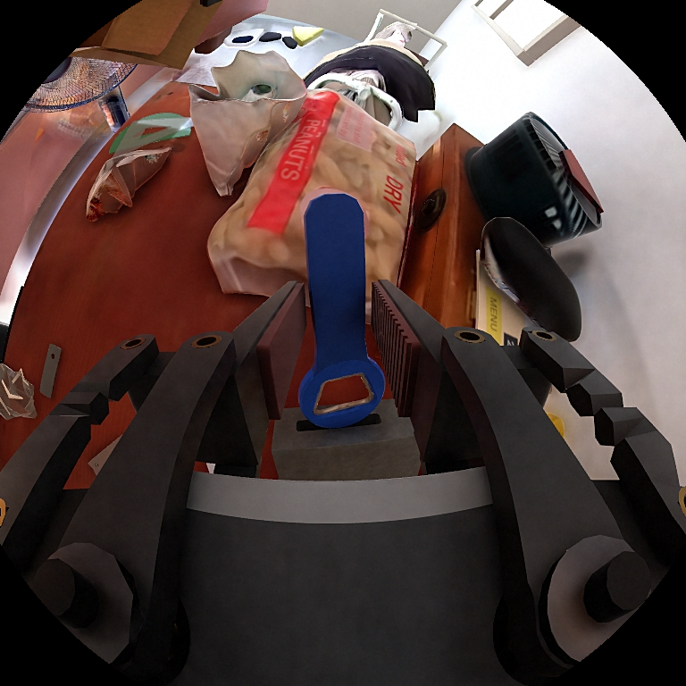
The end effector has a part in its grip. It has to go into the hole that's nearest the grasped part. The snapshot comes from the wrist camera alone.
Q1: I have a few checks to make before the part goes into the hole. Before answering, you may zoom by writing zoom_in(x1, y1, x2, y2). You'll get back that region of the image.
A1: zoom_in(190, 190, 540, 540)
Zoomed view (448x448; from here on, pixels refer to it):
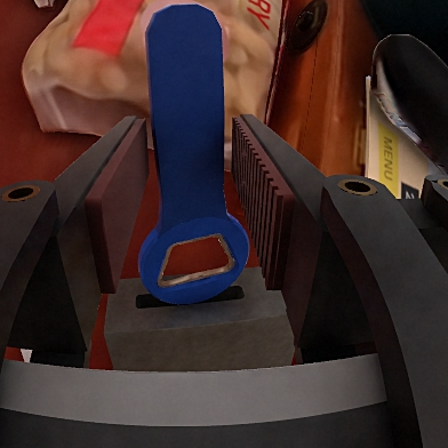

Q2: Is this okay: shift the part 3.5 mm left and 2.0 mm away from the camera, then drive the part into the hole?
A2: No. Swing the part's tail end 5.8 degrees away from the camera, pivoting on its leading end. Turn it 11.0 degrees clockwise, as seen from its tail end. Then make that move, and slide it straight in.

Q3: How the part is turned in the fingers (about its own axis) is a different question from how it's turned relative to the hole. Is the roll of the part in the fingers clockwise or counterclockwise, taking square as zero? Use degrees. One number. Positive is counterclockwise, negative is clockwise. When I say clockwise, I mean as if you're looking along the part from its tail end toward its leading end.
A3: 17.0

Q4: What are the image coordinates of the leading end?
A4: [197, 298]

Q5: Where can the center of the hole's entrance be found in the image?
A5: [189, 297]

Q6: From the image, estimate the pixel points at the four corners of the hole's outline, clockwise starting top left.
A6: [135, 294], [240, 285], [245, 298], [135, 308]

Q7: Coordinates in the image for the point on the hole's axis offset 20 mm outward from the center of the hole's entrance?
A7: [188, 263]

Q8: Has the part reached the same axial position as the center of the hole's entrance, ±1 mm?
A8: yes

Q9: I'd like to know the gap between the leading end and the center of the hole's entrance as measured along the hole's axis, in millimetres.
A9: 0.8 mm

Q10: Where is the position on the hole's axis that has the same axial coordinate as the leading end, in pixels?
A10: [189, 296]

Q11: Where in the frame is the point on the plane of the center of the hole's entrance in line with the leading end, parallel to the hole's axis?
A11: [197, 299]

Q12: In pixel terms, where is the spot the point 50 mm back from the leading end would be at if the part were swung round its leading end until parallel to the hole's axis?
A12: [194, 203]
